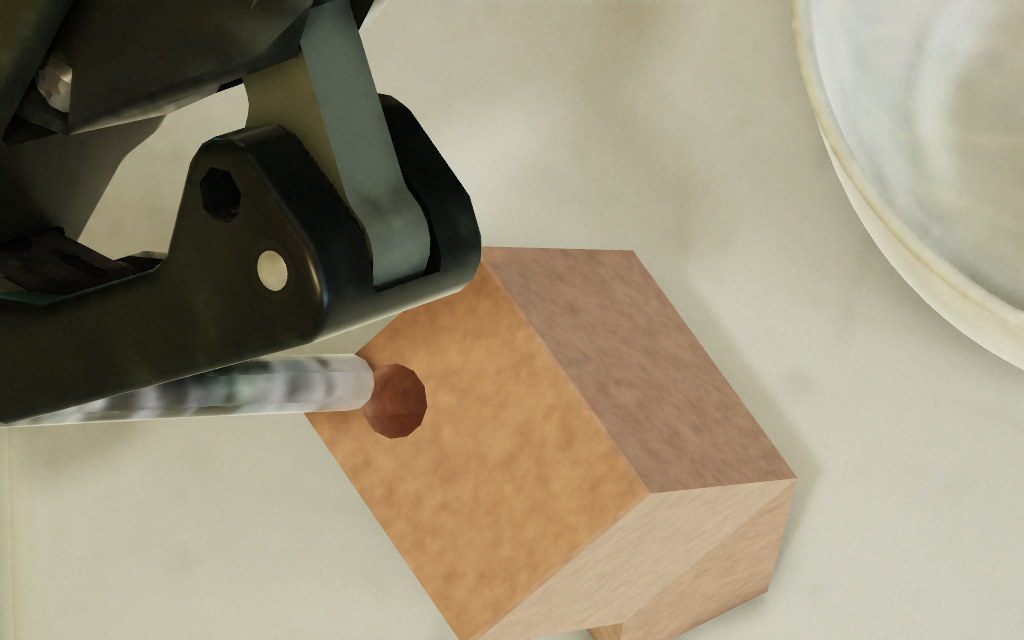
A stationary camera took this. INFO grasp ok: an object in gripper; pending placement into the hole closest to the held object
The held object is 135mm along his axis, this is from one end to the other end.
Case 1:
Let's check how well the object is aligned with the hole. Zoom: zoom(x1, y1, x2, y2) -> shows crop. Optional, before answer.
zoom(240, 280, 500, 540)
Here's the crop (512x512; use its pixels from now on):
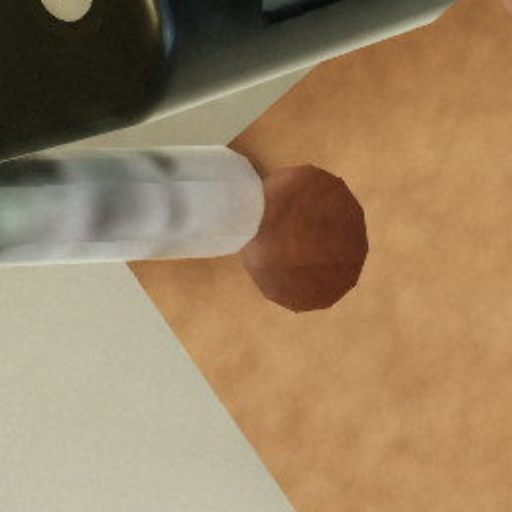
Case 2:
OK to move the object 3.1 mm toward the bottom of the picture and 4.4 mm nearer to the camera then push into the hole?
Not yet. Tilt the object's rear end 7 degrees nearer to the camera, pivoting on its leading end. Then make that move, and slide it straight in.
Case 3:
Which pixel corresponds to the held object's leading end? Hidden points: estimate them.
(226, 200)
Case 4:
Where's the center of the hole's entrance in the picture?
(303, 238)
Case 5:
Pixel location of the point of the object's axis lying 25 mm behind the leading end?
(28, 209)
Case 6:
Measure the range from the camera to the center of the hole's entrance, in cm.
59.4 cm
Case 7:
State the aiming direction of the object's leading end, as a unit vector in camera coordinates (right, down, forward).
[0.54, -0.01, 0.84]
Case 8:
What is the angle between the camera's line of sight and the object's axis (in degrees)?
35 degrees
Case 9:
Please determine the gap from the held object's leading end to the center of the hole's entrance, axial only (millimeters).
3.7 mm
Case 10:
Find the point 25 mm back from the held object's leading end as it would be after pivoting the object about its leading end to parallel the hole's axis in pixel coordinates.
(61, 207)
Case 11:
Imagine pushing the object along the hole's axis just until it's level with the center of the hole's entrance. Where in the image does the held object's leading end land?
(249, 200)
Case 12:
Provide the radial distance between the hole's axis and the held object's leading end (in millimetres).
5.4 mm
